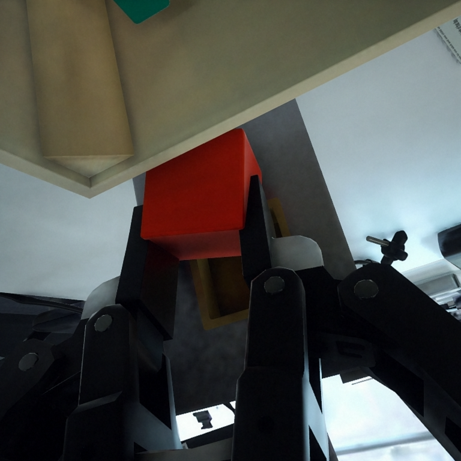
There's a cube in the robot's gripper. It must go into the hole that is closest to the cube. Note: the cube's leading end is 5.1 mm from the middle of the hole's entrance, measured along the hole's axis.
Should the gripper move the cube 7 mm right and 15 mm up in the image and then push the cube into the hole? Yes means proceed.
No. That move goes the wrong way. Twist the cube 14.2 deg counterclockwise, as seen from its tail end. Shift the cube 7 mm right and 15 mm down in the image. Then slide it straight in.
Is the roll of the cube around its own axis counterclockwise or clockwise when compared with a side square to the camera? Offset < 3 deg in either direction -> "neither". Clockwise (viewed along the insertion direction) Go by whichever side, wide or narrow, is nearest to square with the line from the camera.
Clockwise
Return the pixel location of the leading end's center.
(220, 215)
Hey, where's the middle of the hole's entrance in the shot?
(242, 261)
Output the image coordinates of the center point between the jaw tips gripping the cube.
(205, 212)
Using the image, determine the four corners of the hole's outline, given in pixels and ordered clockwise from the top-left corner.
(190, 232), (273, 206), (299, 294), (210, 320)
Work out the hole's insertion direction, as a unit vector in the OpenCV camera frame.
[0.22, 0.30, 0.93]
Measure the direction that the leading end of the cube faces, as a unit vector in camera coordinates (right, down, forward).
[0.25, 0.32, 0.91]
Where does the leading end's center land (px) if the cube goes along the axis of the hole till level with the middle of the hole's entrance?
(223, 220)
